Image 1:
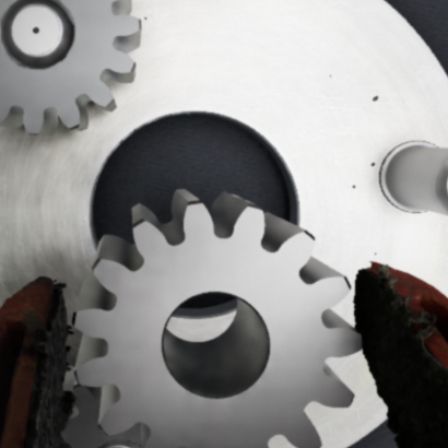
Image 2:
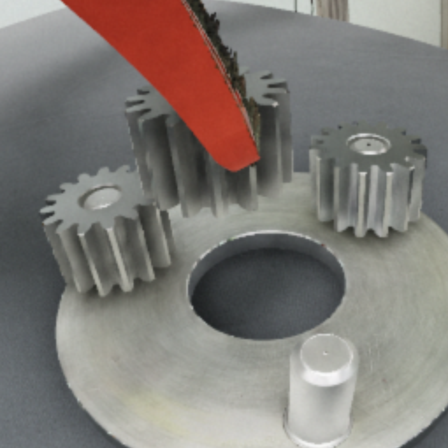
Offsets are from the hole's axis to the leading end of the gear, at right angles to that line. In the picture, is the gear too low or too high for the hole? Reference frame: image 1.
It's too low in the picture.
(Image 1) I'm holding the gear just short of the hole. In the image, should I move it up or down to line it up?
up
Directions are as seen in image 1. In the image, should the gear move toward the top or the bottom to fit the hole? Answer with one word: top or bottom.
top
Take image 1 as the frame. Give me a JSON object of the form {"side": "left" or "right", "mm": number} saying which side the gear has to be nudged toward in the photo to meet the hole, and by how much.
{"side": "right", "mm": 3.1}
